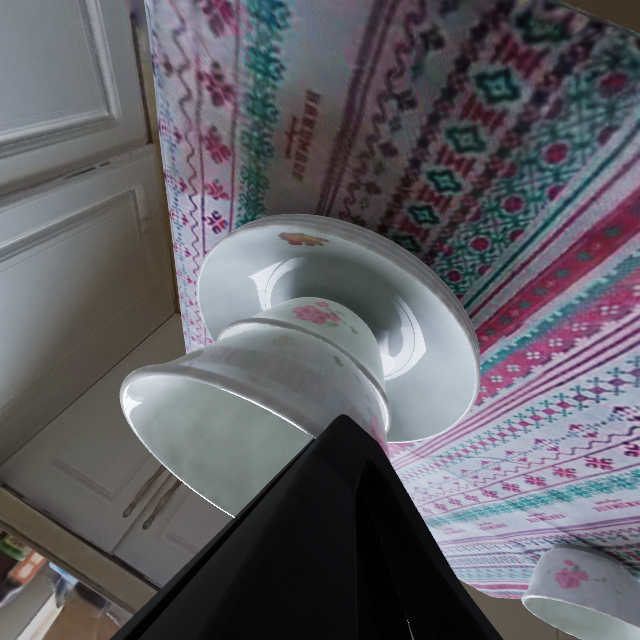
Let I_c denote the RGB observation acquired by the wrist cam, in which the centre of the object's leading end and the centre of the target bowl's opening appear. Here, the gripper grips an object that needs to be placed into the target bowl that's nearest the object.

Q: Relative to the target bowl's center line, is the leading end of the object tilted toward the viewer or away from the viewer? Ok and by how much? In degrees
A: 5° away

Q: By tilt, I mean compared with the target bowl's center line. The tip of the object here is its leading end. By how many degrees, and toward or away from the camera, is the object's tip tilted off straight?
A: 5 degrees, away from the camera.

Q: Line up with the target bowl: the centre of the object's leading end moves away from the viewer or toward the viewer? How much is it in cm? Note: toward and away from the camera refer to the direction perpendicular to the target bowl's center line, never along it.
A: 3.4 cm away

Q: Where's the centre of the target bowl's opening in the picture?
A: (296, 392)

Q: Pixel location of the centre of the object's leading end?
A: (309, 373)

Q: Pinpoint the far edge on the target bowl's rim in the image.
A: (279, 423)

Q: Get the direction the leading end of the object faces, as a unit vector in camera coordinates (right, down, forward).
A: [0.37, -0.58, 0.72]

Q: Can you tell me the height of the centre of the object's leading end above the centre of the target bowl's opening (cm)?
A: 0.6

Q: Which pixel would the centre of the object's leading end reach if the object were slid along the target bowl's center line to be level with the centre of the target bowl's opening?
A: (314, 364)
